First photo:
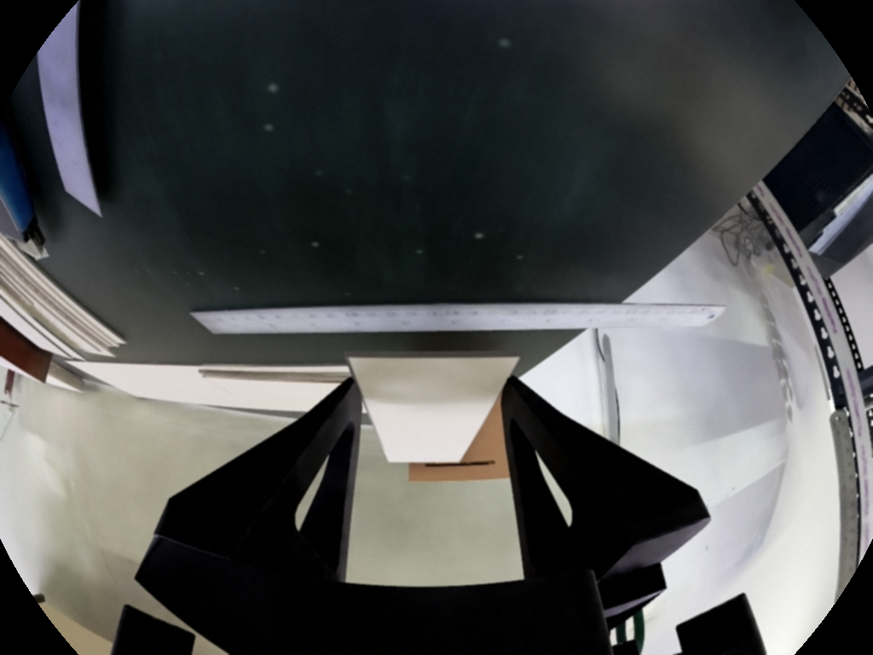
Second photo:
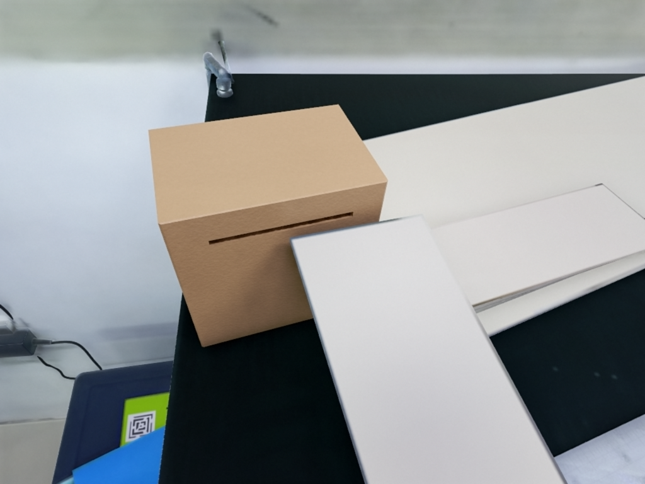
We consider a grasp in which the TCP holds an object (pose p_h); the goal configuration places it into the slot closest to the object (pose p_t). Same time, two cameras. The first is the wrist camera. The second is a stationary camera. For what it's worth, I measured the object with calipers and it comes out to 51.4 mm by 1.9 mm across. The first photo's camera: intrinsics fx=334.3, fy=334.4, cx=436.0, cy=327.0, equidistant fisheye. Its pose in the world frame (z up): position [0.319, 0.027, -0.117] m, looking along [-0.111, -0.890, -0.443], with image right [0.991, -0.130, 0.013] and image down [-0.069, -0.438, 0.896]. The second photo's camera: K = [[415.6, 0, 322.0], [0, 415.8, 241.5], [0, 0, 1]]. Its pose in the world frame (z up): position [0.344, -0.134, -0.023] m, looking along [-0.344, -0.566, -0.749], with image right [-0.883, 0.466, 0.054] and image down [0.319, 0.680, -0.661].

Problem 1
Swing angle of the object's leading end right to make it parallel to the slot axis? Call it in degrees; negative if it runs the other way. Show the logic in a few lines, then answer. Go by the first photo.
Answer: Leading end at (424, 461)
50 mm back along its center line: (425, 445)
If it were straight, that would be at (424, 456)
The difference has a component of 1.4 px right
At about 1.72 px/mm, that's 1.4 / 1.72 = 0.8 mm
Its rear end leans asin(0.8 / 50) = 1° that way, so its leading end points left
Final answer: +1
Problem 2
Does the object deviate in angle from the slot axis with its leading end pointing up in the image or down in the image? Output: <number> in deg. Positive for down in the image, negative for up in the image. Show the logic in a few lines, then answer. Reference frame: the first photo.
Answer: Leading end at (424, 461)
50 mm back along its center line: (425, 445)
If it were straight, that would be at (424, 456)
The difference has a component of 10.5 px up in the image
At about 1.67 px/mm, that's 10.5 / 1.67 = 6.3 mm
Its rear end leans asin(6.3 / 50) = 7° that way, so its leading end points down in the image
Final answer: +7
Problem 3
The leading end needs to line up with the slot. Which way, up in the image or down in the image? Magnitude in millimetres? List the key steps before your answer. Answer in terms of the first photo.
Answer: Leading end at (424, 461), slot at (460, 463)
Gap along the axis ≈ 4.2 mm
Pushed straight in, it lands at (424, 461)
Its miss has a component of 2.2 px up in the image
Scale that way ≈ 1.32 px/mm
Offset = 2.2 / 1.32 = 1.7 mm
Final answer: down, 1.7 mm
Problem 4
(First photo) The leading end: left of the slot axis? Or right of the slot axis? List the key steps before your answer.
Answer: Leading end at (424, 461), slot at (460, 463)
Gap along the axis ≈ 4.2 mm
Pushed straight in, it lands at (424, 461)
Its miss has a component of 36.2 px left
Scale that way ≈ 1.36 px/mm
Offset = 36.2 / 1.36 = 26.6 mm
Final answer: left
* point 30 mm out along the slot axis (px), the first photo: (465, 461)
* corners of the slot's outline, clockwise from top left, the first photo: (425, 462), (494, 460), (495, 463), (425, 466)
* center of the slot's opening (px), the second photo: (284, 228)
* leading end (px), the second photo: (357, 225)
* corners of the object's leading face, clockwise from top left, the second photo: (289, 237), (421, 212), (420, 215), (289, 240)
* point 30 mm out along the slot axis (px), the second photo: (309, 296)
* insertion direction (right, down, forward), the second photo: [-0.32, -0.72, 0.61]
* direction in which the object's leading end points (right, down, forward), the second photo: [-0.29, -0.80, 0.52]
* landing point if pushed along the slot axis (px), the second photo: (353, 218)
